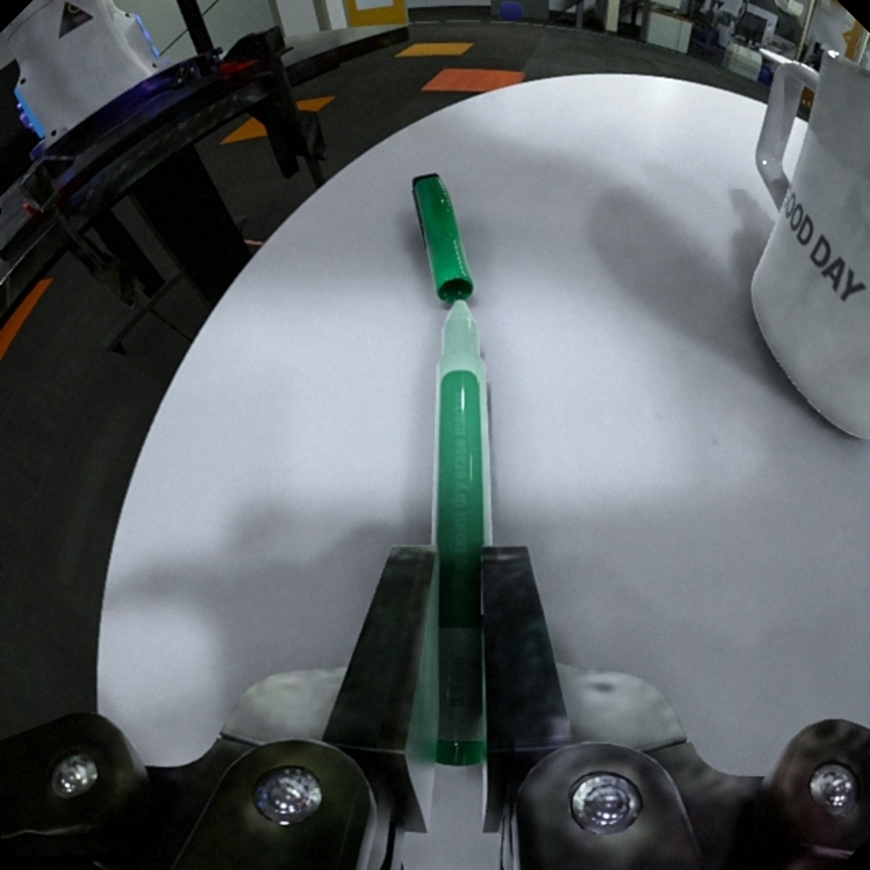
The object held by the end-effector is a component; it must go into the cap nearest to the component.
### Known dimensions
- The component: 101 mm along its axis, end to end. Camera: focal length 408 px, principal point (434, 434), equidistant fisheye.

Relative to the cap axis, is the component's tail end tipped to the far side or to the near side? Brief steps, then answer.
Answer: If it were straight, the component would be seen about 48° from end-on
It's seen about 40° from end-on
Its tail end leans 48 - 40 = 8° to the near side, so its leading end points to the far side
=> near side
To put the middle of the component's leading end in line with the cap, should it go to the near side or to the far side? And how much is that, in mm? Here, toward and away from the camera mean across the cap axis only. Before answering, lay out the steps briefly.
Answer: Leading end at (459, 291), cap at (455, 290)
Gap along the axis ≈ 3.1 mm
Pushed straight in, it lands at (457, 282)
Its miss has a component of 7.2 px to the near side
Scale that way ≈ 2.56 px/mm
Offset = 7.2 / 2.56 = 2.8 mm
=> 2.8 mm to the far side
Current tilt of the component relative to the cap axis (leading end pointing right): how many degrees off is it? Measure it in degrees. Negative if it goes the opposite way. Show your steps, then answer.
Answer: Leading end at (459, 291)
50 mm back along its center line: (462, 472)
If it were straight, that would be at (507, 478)
The difference has a component of 41.2 px left
At about 5.23 px/mm, that's 41.2 / 5.23 = 7.9 mm
Its tail end leans asin(7.9 / 50) = 9° that way, so its leading end points right
=> 9
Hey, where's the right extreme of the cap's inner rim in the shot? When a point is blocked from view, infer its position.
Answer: (471, 286)
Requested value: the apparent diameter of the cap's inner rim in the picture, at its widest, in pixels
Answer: 34
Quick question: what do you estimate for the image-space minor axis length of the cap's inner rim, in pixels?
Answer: 23
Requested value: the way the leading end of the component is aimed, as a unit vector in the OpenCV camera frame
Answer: [0.02, -0.87, 0.49]
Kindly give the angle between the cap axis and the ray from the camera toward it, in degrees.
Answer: 47
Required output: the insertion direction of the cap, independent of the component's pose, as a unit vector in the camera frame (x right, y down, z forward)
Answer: [-0.16, -0.90, 0.40]
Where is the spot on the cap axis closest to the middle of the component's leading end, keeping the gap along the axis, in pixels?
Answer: (457, 298)
